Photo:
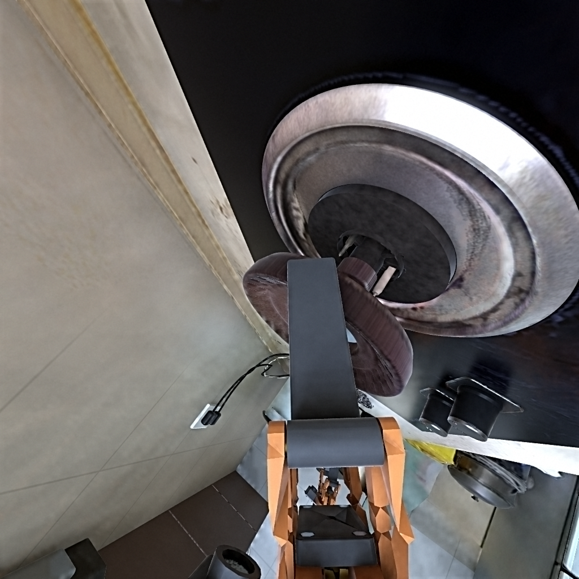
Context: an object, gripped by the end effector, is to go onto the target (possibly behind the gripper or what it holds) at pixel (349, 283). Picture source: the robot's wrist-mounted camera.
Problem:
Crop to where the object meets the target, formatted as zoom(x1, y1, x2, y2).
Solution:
zoom(210, 170, 480, 440)
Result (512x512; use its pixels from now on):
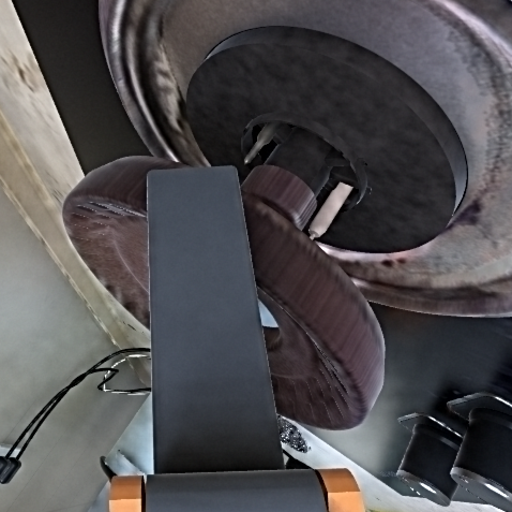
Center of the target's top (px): (265, 215)
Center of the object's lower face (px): (222, 277)

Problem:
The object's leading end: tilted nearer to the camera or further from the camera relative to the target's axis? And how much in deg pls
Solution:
Further, 4.0°

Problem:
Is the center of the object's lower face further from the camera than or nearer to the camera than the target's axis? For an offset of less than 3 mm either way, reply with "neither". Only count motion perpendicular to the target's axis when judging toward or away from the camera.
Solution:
neither

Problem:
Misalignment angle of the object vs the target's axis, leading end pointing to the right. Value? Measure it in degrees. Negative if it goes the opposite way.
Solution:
1.3
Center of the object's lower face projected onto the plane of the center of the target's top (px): (265, 216)
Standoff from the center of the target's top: 30 mm
